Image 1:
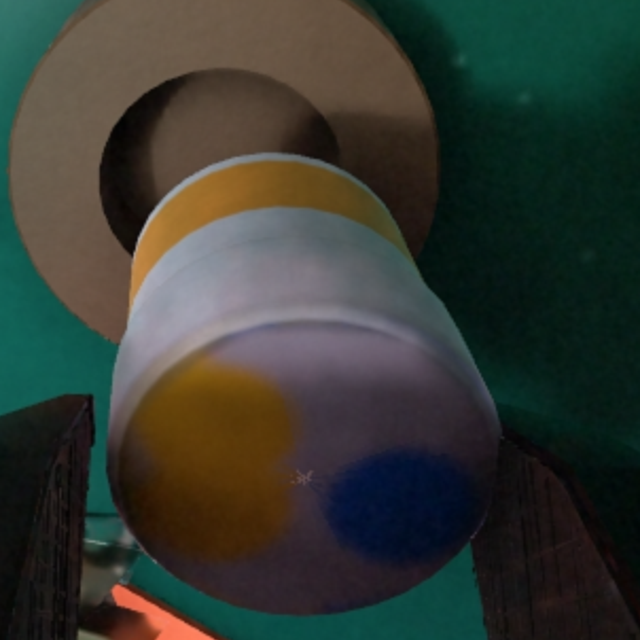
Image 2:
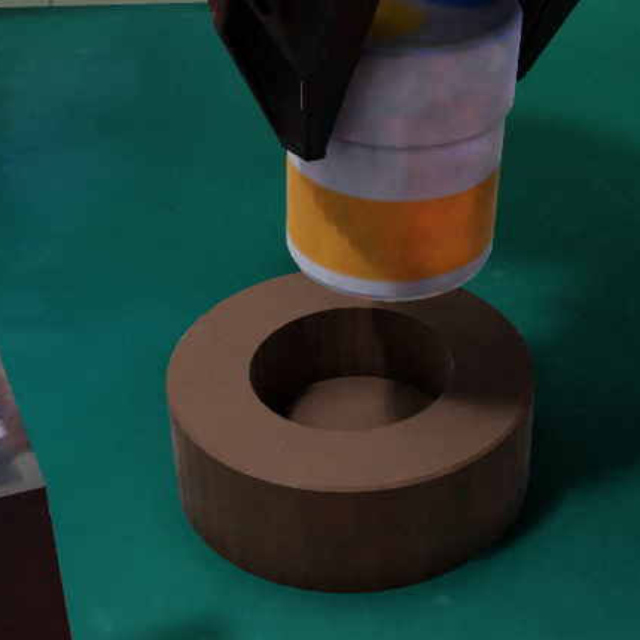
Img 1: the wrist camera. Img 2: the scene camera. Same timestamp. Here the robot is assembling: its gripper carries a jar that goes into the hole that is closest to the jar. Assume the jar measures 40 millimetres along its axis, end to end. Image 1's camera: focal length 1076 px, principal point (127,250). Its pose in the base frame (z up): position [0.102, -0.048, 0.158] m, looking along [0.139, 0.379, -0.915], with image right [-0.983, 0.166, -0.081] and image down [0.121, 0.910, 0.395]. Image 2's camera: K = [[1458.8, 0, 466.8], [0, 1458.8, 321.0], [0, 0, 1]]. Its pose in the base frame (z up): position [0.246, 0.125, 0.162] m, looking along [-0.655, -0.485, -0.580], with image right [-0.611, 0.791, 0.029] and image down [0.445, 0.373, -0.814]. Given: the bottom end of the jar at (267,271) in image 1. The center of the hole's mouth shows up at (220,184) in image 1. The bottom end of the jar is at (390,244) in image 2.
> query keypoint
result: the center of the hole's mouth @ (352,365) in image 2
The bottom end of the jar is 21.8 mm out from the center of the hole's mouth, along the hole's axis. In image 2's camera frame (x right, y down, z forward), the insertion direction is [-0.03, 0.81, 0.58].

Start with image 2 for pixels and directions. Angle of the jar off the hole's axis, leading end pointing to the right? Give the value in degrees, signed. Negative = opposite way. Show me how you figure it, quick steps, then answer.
Leading end at (390,244)
30 mm back along its center line: (397,64)
If it were straight, that would be at (389,62)
The difference has a component of 7.7 px to the right
At about 7.19 px/mm, that's 7.7 / 7.19 = 1.1 mm
Its tail end leans asin(1.1 / 30) = 2° that way, so its leading end points to the left
Answer: -2
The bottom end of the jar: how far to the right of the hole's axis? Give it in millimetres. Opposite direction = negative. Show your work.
Leading end at (390,244), hole at (352,365)
Gap along the axis ≈ 21.8 mm
Pushed straight in, it lands at (390,359)
Its miss has a component of 38.3 px to the right
Scale that way ≈ 6.28 px/mm
Offset = 38.3 / 6.28 = 6.1 mm
Answer: 6.1
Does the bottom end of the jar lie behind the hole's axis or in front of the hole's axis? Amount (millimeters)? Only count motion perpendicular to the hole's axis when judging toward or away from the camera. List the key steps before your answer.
Image 2: leading end at (390,244), hole at (352,365)
Image 1: leading end at (267,271), hole at (220,184)
Let g be the gap along the axis, d the offset away from image 2's camera, and s the offset to the right in image 2
s ≈ 6.1 mm
In image 2 it looks 18.2 mm out along the axis: 0.8 g + 0.6 d - 0.01 s = 18.2
In image 1 it looks 10.2 mm out along the axis: 0.34 g - 0.71 d + 0.62 s = 10.2
Solving: g = 21.8 mm, d = 1.4 mm
Answer: Behind, 1.4 mm
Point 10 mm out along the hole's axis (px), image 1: (220,211)
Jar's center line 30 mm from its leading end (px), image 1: (285,416)
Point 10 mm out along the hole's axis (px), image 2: (351,314)
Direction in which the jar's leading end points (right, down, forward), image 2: [-0.07, 0.81, 0.59]
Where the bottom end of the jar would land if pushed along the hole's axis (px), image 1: (260,205)
